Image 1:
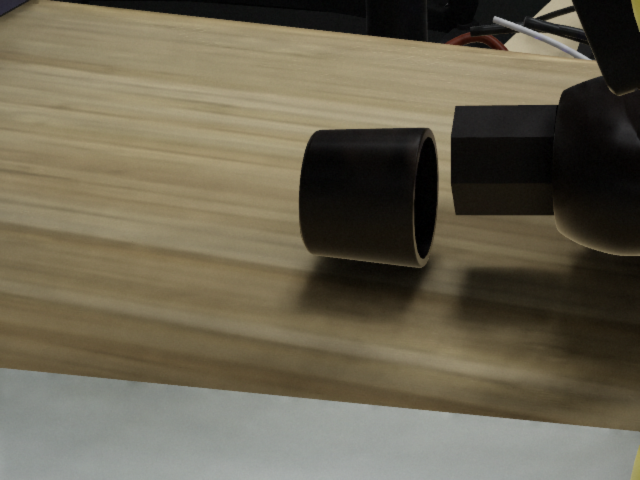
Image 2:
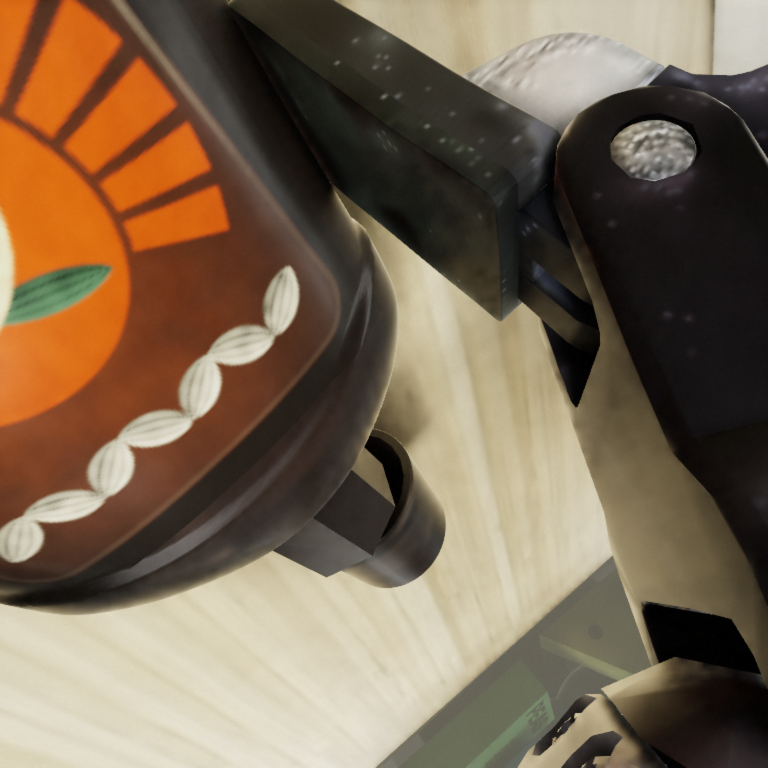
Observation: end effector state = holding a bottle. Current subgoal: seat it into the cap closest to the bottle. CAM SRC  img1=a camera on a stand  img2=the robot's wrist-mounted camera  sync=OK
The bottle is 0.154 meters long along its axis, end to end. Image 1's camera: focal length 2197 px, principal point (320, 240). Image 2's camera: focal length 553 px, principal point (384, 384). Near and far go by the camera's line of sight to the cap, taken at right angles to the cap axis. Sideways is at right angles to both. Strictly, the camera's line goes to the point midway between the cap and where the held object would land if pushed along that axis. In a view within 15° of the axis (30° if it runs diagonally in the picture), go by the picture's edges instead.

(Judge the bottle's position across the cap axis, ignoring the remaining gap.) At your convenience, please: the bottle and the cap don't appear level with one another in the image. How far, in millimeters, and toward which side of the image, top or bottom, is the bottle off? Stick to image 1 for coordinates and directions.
Toward the top, 8.7 mm

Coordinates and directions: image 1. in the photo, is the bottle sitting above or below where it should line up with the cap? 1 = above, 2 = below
1

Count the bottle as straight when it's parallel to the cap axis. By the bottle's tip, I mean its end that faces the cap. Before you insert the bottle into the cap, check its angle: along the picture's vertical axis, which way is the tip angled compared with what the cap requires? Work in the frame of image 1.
Down
